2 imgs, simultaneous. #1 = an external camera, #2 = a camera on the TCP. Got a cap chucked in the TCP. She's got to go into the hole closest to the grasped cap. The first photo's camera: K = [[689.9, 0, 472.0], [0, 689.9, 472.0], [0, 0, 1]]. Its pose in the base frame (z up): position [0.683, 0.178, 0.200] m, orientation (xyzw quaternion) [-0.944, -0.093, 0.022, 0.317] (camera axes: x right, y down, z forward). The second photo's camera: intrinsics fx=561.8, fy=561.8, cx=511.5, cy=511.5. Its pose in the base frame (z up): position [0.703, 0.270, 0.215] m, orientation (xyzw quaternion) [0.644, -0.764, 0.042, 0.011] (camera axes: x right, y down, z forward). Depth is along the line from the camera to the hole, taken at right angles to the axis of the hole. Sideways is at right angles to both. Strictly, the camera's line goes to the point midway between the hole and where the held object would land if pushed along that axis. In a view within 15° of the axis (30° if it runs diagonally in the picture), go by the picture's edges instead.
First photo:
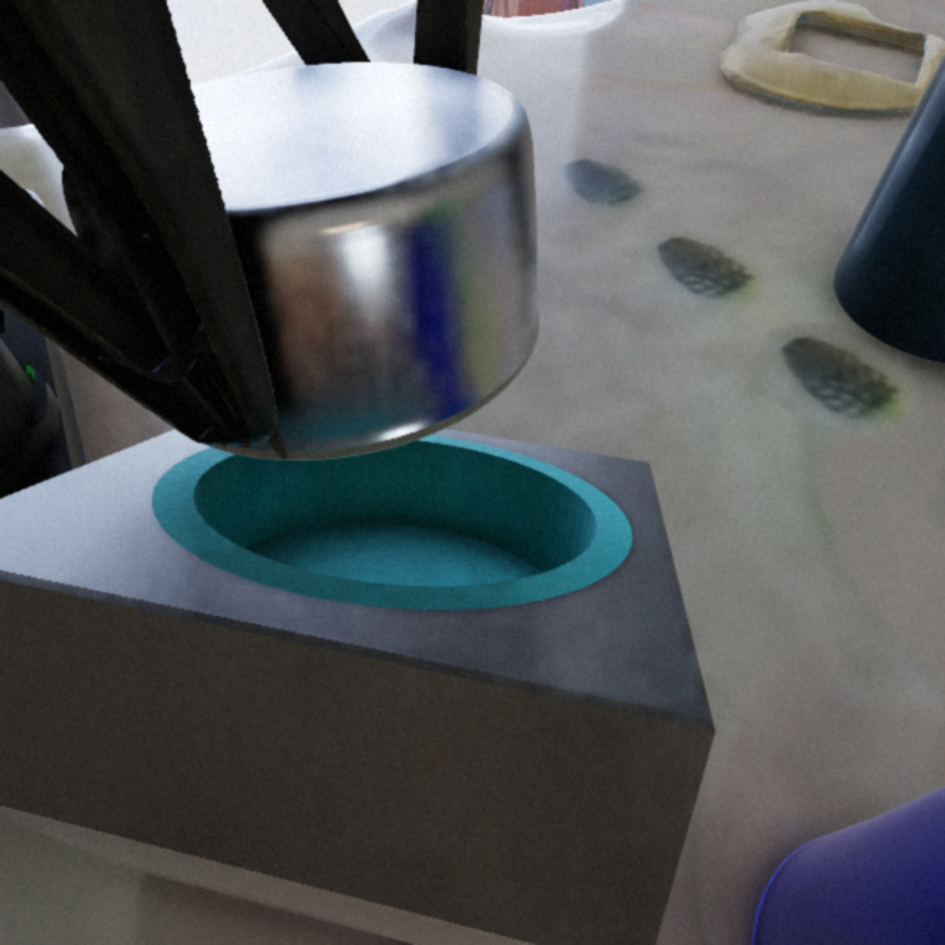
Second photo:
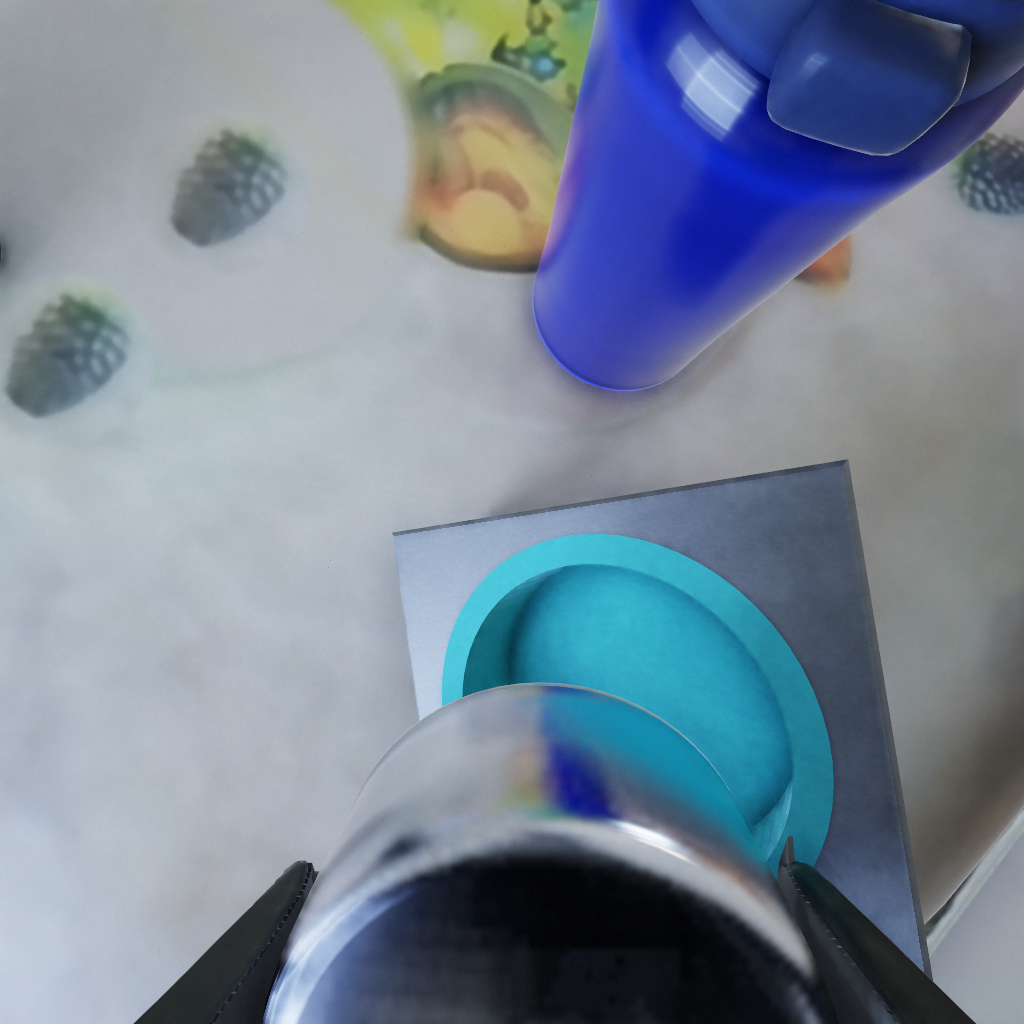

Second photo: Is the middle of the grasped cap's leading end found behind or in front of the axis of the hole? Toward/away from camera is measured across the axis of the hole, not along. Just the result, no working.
Behind
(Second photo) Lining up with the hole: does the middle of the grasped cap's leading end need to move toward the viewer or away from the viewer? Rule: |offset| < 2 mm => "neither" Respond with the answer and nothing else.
Toward
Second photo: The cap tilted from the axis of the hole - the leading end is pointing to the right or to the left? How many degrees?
Left, 23 deg
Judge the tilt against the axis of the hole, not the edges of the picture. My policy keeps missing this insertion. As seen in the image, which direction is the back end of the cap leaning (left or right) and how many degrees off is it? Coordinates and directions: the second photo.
Right, 23 degrees
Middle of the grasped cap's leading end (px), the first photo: (345, 335)
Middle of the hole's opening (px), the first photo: (402, 492)
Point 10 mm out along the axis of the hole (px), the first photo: (407, 442)
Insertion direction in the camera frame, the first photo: [-0.12, 0.94, 0.31]
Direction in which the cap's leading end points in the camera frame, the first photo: [0.06, 0.72, 0.69]
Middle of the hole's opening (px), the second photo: (602, 734)
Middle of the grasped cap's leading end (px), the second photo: (544, 875)
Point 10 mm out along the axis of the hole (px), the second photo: (583, 753)
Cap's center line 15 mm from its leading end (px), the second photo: (544, 949)
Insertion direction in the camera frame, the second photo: [0.51, -0.05, 0.86]
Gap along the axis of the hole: 27.3 mm
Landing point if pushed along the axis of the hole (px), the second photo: (602, 798)
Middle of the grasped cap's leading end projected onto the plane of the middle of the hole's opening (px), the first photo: (336, 476)
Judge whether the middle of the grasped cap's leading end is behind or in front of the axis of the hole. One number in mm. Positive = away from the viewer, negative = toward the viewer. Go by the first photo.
6.2
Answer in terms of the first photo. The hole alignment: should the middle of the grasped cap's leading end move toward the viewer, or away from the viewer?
Toward
